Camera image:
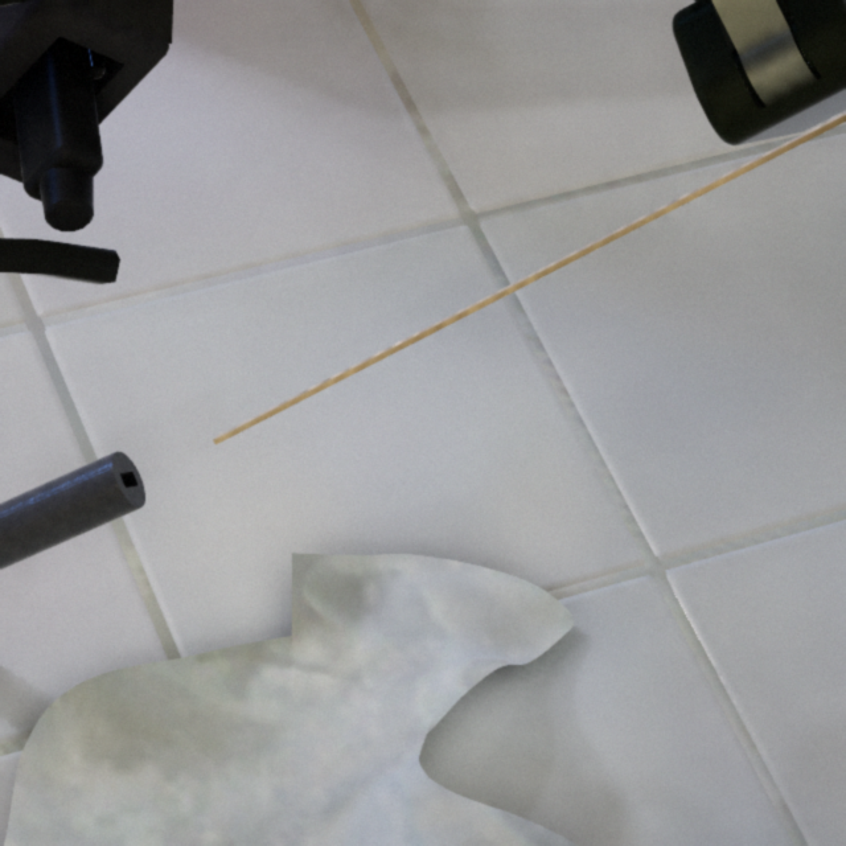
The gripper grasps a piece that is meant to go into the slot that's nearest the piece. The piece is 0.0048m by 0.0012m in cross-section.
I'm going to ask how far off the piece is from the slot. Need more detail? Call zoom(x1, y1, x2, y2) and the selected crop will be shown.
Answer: zoom(10, 300, 400, 690)
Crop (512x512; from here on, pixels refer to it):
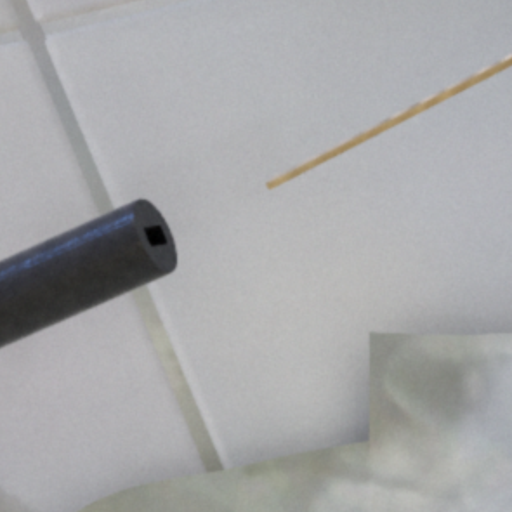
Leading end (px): [270, 183]
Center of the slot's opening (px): [155, 235]
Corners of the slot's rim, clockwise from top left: [143, 227], [160, 225], [167, 243], [150, 246]
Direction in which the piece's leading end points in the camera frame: [-0.84, 0.42, 0.34]
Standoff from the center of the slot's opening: 24.3 mm

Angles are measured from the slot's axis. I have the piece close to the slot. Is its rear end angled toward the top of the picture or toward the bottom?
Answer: Top

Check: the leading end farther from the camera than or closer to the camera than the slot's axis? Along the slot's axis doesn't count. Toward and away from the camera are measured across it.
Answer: Closer

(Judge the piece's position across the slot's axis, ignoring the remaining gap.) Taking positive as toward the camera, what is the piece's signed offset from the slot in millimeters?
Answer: +8.5 mm

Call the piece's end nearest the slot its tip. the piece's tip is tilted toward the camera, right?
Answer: no

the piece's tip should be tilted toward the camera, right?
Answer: yes
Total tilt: 3°
